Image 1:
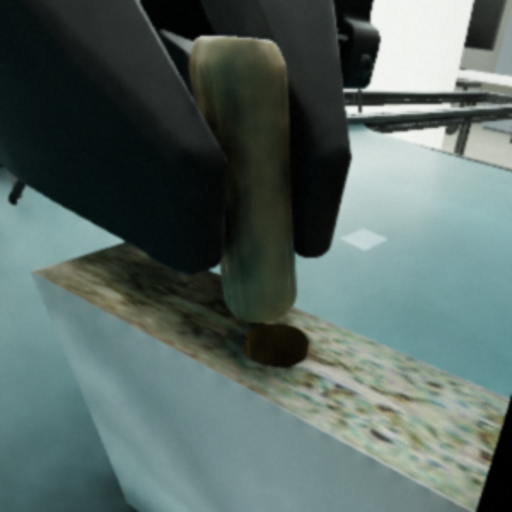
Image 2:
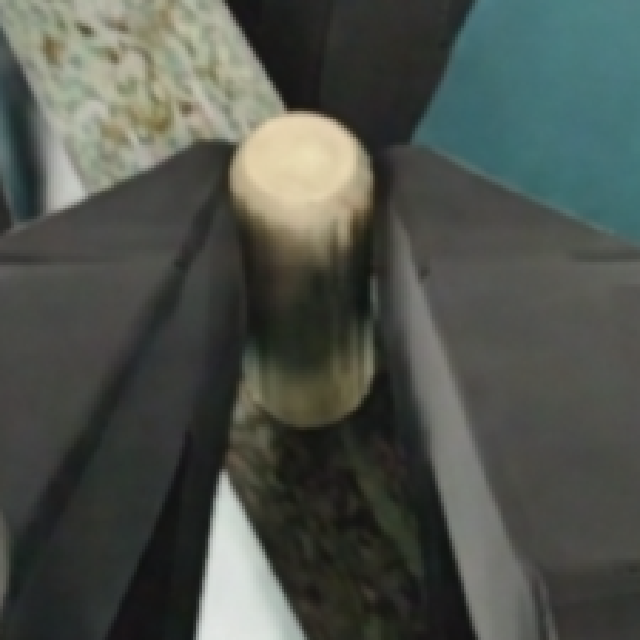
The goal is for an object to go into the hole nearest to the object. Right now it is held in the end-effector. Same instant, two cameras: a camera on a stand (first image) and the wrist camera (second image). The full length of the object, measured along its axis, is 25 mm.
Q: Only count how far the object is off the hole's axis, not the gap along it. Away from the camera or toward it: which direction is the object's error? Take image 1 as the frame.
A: Away from the camera.
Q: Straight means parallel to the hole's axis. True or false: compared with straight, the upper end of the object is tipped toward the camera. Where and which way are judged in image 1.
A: False
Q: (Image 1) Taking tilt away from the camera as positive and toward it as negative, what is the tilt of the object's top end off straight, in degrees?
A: +5°
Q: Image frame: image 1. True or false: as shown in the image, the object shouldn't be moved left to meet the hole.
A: True
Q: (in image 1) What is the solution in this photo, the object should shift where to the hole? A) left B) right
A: B
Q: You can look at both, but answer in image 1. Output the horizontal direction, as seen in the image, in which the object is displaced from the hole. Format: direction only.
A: left
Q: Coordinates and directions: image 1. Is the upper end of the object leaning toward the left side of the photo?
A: Yes
